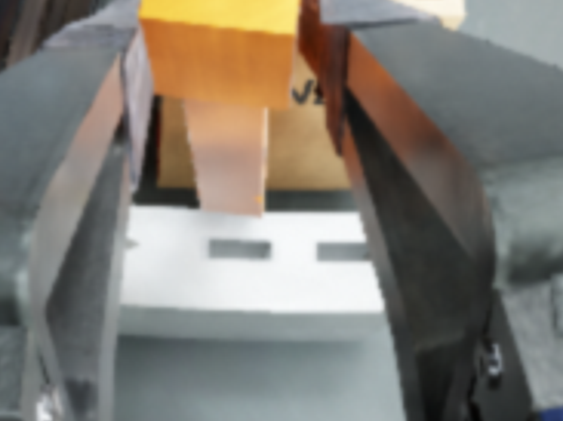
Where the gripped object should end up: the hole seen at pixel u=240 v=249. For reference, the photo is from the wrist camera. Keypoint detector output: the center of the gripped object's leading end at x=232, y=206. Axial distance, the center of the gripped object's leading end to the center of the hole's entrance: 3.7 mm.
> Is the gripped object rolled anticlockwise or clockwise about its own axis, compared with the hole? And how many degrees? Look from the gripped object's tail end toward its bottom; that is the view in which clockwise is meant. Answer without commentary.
7° clockwise
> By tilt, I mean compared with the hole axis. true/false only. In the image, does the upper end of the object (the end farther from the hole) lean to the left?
true
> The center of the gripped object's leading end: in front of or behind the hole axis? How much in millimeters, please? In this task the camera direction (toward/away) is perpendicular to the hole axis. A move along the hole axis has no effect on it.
8.1 mm behind
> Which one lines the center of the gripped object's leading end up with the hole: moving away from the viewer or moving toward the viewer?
Toward
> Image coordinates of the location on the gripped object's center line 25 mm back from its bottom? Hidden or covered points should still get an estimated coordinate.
x=230, y=170
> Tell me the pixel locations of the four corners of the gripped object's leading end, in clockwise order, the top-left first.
x=203, y=194, x=264, y=202, x=261, y=218, x=200, y=210
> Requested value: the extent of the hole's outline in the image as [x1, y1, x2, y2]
[207, 238, 272, 260]
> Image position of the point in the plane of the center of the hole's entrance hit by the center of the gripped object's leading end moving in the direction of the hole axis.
x=231, y=211
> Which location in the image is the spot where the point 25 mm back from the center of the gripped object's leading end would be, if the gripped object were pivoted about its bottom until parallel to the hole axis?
x=244, y=172
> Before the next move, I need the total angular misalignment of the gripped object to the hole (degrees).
7
